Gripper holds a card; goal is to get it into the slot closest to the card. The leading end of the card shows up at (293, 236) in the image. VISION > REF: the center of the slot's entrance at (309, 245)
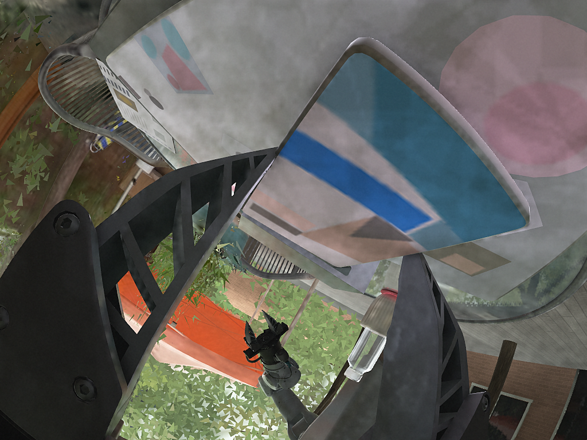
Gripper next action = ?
Swing the card's rear end 8° nearer to the camera, pivoting on its leading end. Turn it 4° clockwise, as seen from its rear end. Move the card 8 mm toward the bottom of the picture and 13 mm further from the camera. Then push it straight in.

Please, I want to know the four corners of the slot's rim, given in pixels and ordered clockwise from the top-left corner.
(269, 212), (352, 267), (347, 276), (262, 221)

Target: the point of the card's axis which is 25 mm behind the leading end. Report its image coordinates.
(312, 226)

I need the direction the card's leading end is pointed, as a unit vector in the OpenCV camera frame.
[-0.36, 0.24, 0.90]

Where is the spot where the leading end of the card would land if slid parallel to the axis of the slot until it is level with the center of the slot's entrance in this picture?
(285, 239)
